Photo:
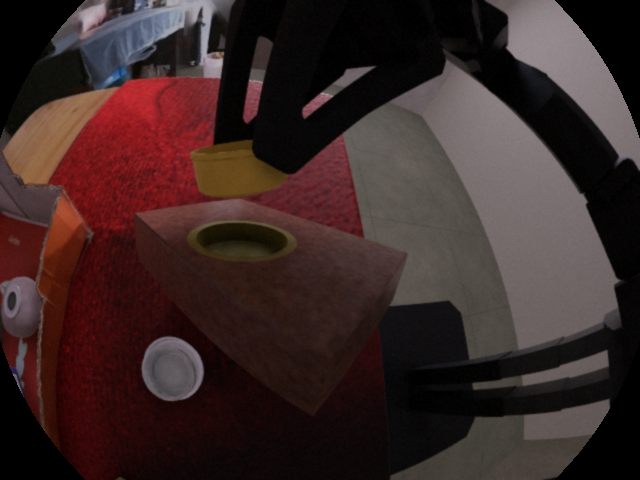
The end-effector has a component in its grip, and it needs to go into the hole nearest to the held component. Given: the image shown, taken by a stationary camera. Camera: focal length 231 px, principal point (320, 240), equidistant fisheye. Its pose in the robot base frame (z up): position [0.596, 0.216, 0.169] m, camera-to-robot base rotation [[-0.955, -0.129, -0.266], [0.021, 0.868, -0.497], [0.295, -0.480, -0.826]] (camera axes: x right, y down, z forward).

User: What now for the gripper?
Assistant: Tilt the component's back end 11.2 deg right and 7.7 deg to the far side, pivoting on its leading end. Move the component 1.1 mm right and 1.6 mm to the near side. Then guide it straight in.
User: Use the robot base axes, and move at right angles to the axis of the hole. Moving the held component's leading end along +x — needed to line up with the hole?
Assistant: No
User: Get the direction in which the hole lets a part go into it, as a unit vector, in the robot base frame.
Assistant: [-0.05, 0.64, -0.77]
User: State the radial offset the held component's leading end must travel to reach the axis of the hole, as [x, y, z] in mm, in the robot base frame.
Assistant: [-1.3, 1.1, 1.0]
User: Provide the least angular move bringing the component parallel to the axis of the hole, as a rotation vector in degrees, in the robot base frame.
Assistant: [9, -8, -7]
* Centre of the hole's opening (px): (242, 236)
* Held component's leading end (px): (242, 183)
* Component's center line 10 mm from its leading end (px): (240, 154)
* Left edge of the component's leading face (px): (199, 189)
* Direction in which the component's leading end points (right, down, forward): [-0.01, 0.86, 0.50]
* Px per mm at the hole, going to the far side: 1.0
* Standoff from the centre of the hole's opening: 18.1 mm
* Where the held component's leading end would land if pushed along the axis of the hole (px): (239, 234)
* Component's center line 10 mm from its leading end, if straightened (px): (246, 153)
